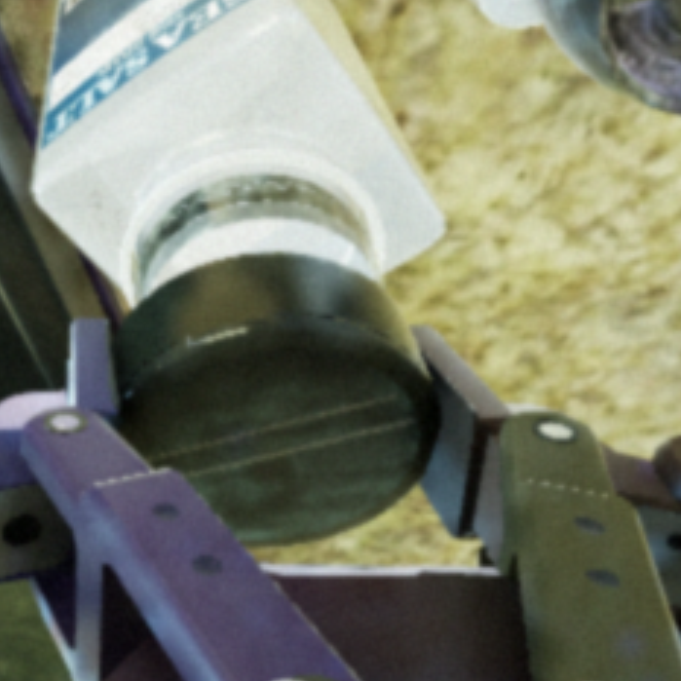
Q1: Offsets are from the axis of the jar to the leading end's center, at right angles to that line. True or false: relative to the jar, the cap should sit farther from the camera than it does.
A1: True

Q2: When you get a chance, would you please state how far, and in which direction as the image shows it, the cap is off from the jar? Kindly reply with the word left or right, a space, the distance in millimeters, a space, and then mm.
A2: left 2.8 mm

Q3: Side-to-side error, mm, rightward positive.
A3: -2.8 mm

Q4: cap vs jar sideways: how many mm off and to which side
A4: 2.8 mm, left
